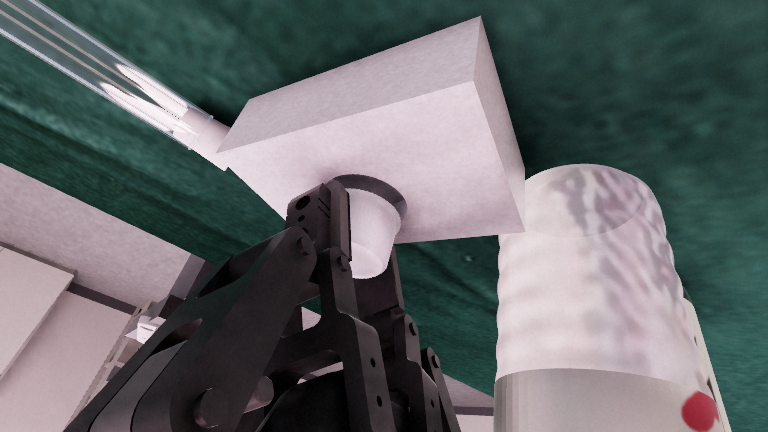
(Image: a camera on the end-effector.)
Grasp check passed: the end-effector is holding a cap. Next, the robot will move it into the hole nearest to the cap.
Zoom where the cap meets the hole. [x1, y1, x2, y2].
[280, 100, 450, 270]
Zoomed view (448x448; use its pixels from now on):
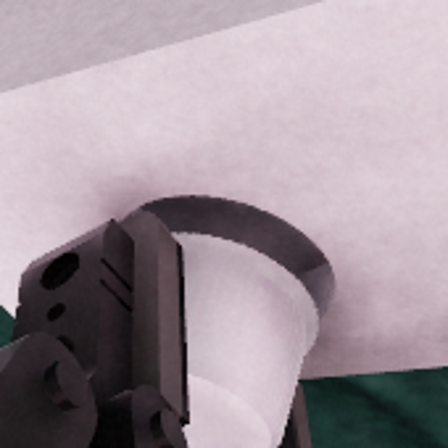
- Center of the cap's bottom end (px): [212, 304]
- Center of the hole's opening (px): [223, 272]
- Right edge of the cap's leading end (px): [315, 336]
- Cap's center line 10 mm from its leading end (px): [196, 355]
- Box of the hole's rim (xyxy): [113, 195, 336, 337]
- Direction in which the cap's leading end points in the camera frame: [0.21, -0.79, 0.58]
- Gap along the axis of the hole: 2.6 mm
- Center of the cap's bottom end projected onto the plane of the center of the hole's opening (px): [216, 291]
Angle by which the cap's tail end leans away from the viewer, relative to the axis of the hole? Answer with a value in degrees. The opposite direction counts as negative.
-1.0
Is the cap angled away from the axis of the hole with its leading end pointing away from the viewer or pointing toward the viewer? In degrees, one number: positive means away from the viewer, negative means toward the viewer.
1.0
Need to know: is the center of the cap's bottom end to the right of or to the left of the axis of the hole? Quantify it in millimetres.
0.2 mm left
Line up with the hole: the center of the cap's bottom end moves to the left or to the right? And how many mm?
0.2 mm right
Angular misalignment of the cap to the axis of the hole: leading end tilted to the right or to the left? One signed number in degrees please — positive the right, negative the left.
1.0
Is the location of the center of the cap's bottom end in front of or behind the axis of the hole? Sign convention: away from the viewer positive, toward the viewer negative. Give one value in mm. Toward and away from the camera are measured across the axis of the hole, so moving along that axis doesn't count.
5.7
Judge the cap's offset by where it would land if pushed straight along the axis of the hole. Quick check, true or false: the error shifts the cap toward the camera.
False
